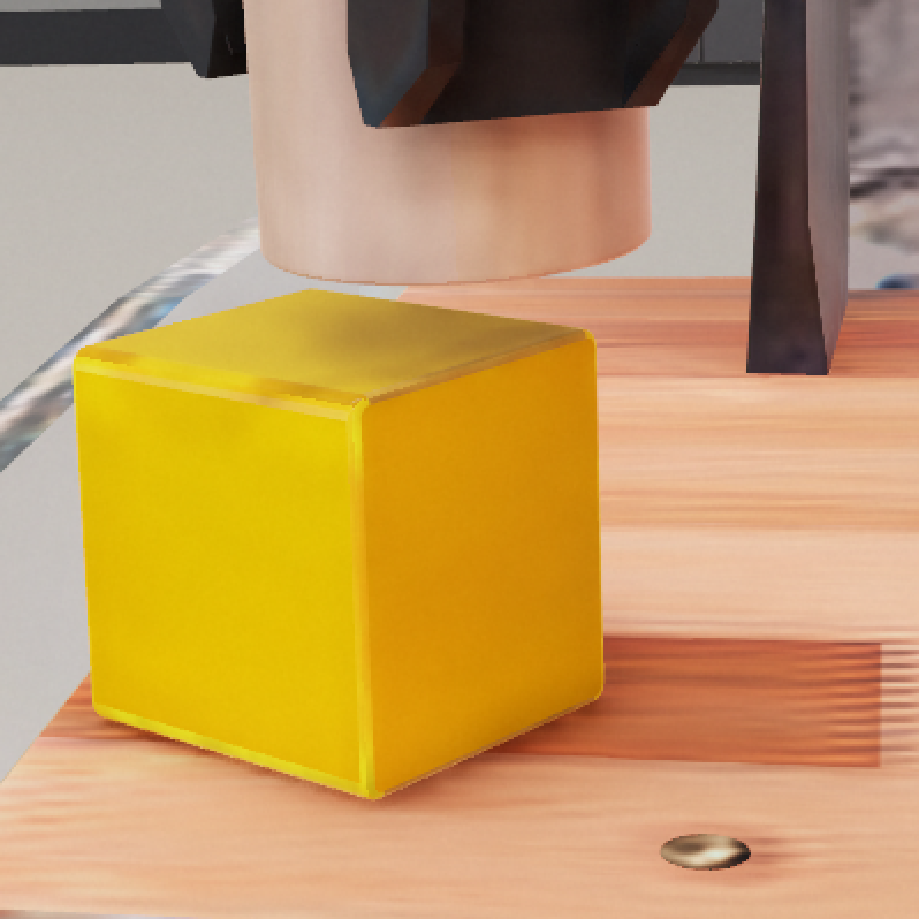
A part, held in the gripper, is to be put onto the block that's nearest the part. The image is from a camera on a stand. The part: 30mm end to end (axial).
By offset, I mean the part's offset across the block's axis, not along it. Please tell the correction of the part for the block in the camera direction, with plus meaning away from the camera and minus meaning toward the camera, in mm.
+1.6 mm
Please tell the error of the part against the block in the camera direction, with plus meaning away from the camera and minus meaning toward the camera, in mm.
-1.6 mm
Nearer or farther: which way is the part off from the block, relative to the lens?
Nearer
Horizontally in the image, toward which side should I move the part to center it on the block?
The left.
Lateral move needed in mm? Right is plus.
-9.4 mm
